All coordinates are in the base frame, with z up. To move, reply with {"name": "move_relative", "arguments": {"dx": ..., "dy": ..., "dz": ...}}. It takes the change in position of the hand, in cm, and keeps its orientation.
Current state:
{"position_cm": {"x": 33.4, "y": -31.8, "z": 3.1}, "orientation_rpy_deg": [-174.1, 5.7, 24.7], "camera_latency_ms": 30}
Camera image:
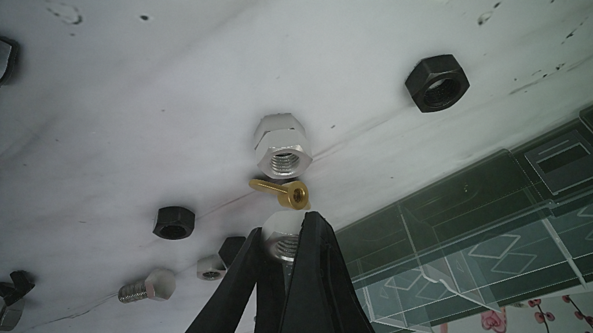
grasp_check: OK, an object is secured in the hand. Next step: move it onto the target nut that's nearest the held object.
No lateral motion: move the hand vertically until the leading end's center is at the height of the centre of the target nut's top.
{"name": "move_relative", "arguments": {"dx": 0.0, "dy": 0.0, "dz": -2.9}}
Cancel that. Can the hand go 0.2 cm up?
{"name": "move_relative", "arguments": {"dx": 0.0, "dy": 0.0, "dz": 0.2}}
